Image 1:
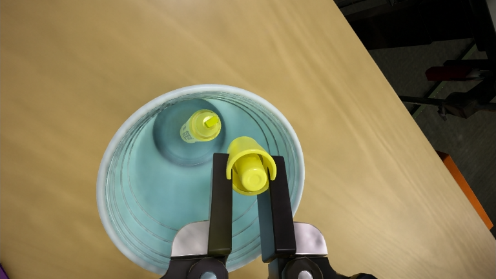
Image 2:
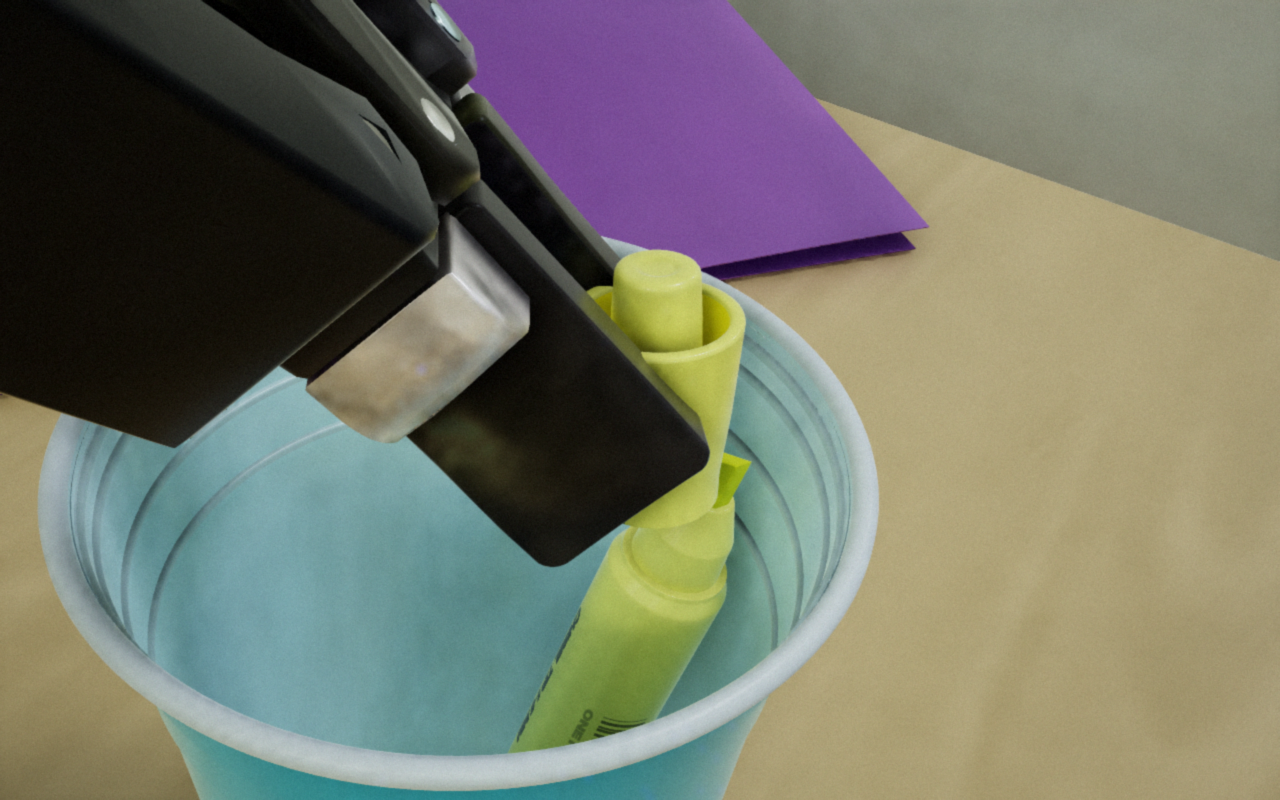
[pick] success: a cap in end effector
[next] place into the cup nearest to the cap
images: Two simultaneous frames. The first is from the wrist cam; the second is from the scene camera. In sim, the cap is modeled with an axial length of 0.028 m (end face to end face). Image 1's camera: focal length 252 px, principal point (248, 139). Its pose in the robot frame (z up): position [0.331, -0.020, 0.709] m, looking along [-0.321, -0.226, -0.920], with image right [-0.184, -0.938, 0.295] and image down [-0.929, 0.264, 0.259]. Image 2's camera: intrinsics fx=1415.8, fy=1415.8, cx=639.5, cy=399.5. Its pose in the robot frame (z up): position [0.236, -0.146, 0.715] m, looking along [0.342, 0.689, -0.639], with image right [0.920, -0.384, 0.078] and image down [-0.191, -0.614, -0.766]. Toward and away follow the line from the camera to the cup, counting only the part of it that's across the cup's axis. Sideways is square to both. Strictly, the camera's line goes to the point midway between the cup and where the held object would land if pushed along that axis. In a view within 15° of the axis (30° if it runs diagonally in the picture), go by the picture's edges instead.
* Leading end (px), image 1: (243, 152)
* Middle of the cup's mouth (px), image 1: (212, 191)
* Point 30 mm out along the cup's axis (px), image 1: (227, 230)
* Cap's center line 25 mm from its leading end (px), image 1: (252, 176)
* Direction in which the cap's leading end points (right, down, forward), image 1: [-0.15, -0.30, 0.94]
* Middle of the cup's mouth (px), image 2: (473, 434)
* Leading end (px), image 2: (652, 489)
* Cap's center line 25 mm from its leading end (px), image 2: (657, 291)
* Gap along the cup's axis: 2.4 mm
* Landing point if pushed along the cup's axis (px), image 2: (650, 504)
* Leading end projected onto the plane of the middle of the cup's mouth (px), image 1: (242, 150)
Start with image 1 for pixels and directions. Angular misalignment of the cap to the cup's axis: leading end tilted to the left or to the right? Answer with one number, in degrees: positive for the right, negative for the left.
9
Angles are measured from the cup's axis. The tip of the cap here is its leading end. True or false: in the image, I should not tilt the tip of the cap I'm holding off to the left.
False
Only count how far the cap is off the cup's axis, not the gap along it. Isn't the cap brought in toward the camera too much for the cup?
Yes
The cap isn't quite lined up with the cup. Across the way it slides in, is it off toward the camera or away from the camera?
toward
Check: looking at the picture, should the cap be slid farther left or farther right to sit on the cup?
Farther left
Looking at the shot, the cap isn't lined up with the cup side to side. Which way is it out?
Right
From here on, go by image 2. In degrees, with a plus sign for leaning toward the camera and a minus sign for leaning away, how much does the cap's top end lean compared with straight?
-8°
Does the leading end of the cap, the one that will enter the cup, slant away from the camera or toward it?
toward
